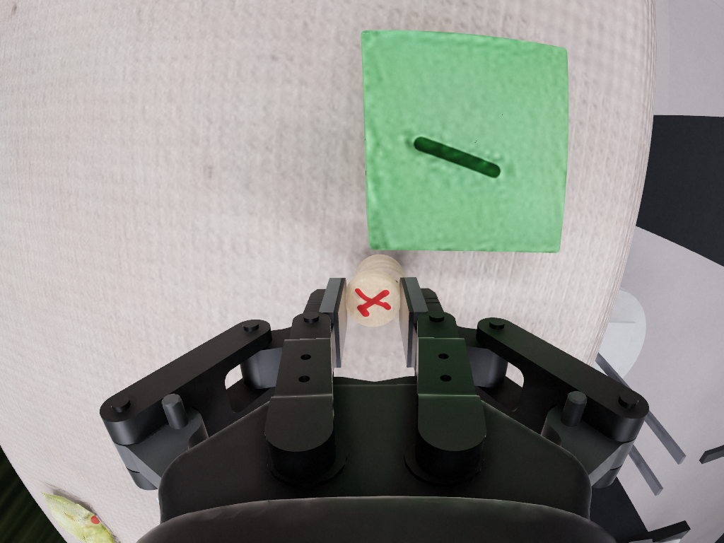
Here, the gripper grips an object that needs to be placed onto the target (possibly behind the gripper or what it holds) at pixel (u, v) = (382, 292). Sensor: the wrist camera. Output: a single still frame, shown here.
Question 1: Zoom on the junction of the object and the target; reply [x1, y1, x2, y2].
[300, 230, 410, 340]
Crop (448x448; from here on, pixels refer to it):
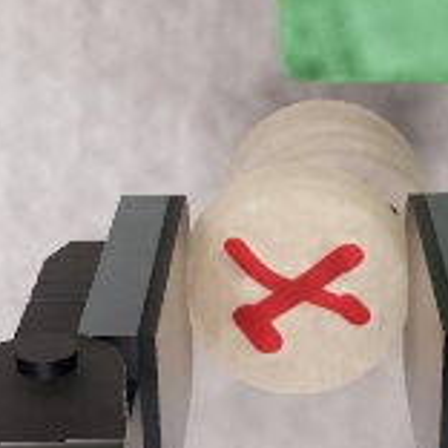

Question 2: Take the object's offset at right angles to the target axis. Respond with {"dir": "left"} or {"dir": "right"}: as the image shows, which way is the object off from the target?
{"dir": "left"}

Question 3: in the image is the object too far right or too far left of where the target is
too far left

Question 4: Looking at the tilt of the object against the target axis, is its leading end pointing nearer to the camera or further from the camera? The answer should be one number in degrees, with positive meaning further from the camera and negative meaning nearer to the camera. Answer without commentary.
1

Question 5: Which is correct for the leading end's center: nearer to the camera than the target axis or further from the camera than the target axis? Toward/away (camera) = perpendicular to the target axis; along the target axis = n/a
Nearer
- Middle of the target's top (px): (337, 253)
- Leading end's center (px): (297, 260)
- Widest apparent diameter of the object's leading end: 216 px
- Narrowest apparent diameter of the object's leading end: 198 px
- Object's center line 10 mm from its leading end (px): (297, 297)
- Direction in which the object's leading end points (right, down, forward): [0.02, -0.33, 0.94]
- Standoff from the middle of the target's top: 5.9 mm
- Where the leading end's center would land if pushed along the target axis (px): (297, 239)
